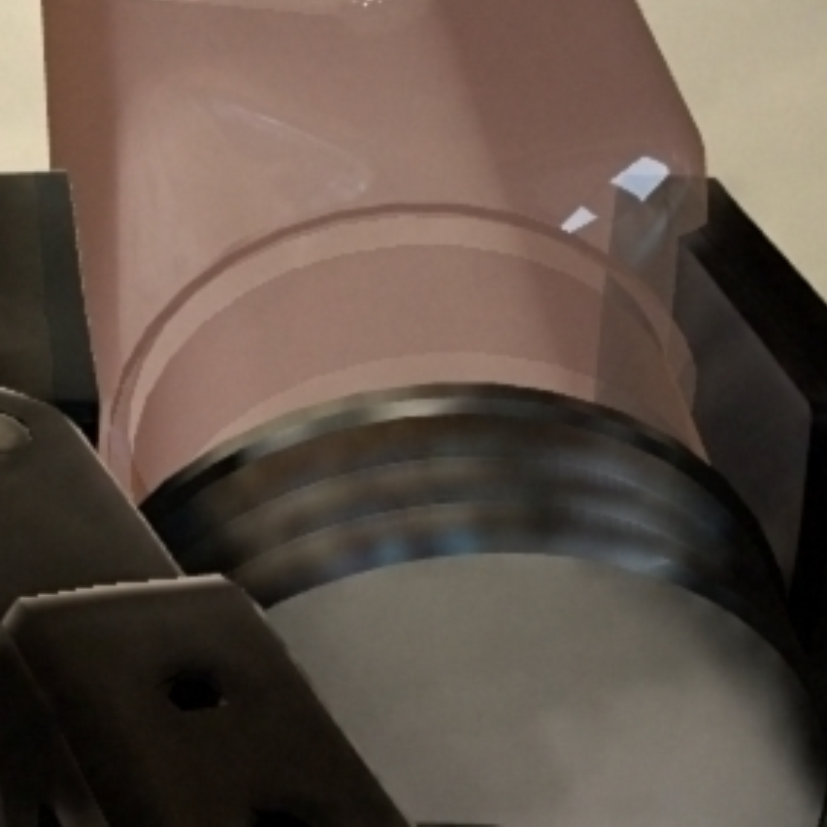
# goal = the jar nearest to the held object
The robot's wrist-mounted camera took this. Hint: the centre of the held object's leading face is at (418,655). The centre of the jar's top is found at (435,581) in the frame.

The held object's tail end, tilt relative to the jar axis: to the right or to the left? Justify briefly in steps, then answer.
Leading end at (418,655)
10 mm back along its center line: (447,786)
If it were straight, that would be at (440,786)
The difference has a component of 6.9 px to the right
At about 17.51 px/mm, that's 6.9 / 17.51 = 0.4 mm
Its tail end leans asin(0.4 / 10) = 2° that way, so its leading end points to the left
Final answer: right
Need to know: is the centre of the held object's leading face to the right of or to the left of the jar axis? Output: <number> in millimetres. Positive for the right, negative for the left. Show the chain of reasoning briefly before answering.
Leading end at (418,655), jar at (435,581)
Gap along the axis ≈ 5.5 mm
Pushed straight on, it lands at (407,589)
Its miss has a component of 28.9 px to the left
Scale that way ≈ 15.94 px/mm
Offset = 28.9 / 15.94 = 1.8 mm
Final answer: -1.8
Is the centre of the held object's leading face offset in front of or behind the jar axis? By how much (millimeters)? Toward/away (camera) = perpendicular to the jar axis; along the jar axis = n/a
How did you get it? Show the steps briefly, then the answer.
Leading end at (418,655), jar at (435,581)
Gap along the axis ≈ 5.5 mm
Pushed straight on, it lands at (407,589)
Its miss has a component of 5.4 px away from the viewer
Scale that way ≈ 11.38 px/mm
Offset = 5.4 / 11.38 = 0.5 mm
Final answer: behind, 0.5 mm
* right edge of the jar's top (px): (739,543)
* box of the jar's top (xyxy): [144, 356, 731, 780]
